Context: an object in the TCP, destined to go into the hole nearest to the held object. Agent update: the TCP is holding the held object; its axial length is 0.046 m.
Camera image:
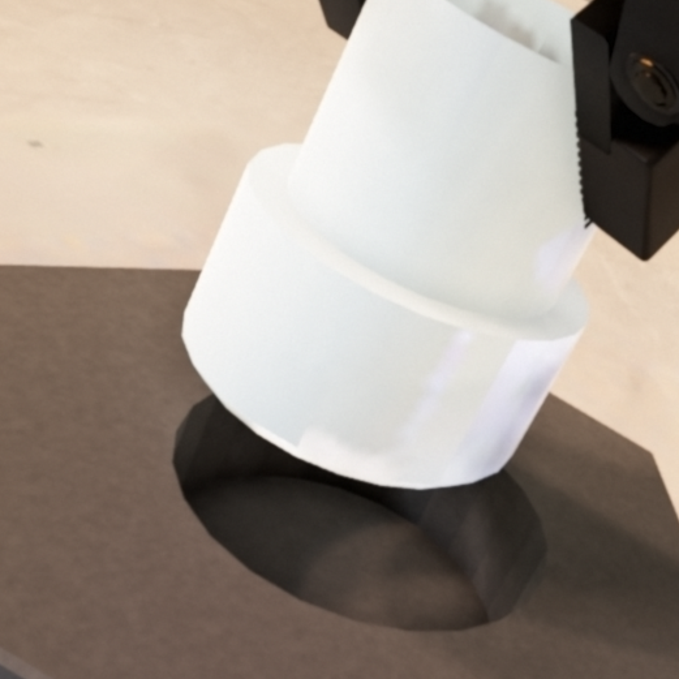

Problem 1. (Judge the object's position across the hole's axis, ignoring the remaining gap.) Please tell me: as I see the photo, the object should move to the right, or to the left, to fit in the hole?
To the right
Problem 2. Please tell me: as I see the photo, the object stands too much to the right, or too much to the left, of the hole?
Too much to the left
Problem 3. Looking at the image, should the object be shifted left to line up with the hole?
No
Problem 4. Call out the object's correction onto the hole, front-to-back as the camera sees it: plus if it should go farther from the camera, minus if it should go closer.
-4 mm
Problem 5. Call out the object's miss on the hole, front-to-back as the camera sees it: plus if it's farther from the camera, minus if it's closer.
+4 mm
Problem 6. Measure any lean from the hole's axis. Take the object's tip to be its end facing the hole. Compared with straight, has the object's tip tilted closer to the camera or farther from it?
Closer to the camera.
